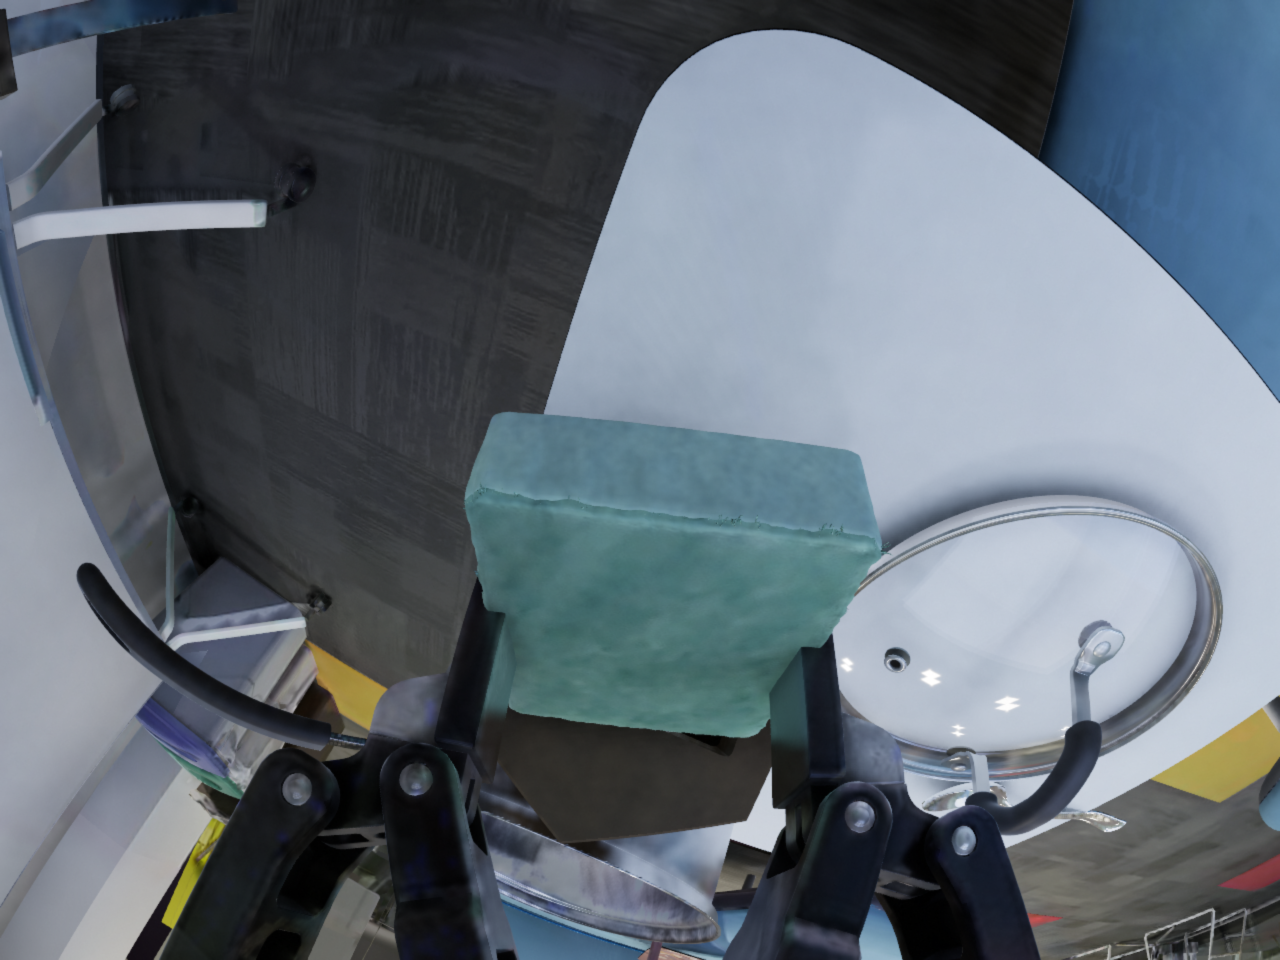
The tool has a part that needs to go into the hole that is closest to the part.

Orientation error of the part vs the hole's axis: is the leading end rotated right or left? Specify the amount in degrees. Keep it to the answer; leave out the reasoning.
Left, 1°
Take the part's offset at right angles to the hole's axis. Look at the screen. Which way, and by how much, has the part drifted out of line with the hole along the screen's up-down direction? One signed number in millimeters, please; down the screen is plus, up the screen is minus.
+4.4 mm
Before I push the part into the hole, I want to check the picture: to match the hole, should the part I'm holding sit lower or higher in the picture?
higher
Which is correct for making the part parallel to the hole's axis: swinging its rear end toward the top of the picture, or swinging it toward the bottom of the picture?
Down
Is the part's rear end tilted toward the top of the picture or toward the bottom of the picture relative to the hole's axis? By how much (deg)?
Up, 28°
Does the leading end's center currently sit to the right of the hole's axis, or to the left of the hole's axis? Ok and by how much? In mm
Left, 1.5 mm
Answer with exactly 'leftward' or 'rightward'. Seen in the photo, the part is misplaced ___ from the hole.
leftward
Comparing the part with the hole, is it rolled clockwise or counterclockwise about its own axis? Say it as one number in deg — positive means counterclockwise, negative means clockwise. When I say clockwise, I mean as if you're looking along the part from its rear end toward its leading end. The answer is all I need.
18
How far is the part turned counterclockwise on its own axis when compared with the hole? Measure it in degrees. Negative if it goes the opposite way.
18
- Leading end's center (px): (635, 699)
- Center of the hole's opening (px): (638, 679)
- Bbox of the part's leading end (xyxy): [521, 656, 746, 738]
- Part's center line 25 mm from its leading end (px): (644, 655)
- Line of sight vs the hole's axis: 5°
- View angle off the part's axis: 23°
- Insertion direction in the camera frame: [-0.07, 0.26, 0.96]
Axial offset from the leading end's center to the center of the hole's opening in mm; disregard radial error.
Unclear when looking along the axis: about 0 to 14 mm. A side view would settle it.
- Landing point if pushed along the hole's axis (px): (632, 695)
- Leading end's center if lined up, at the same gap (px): (641, 682)
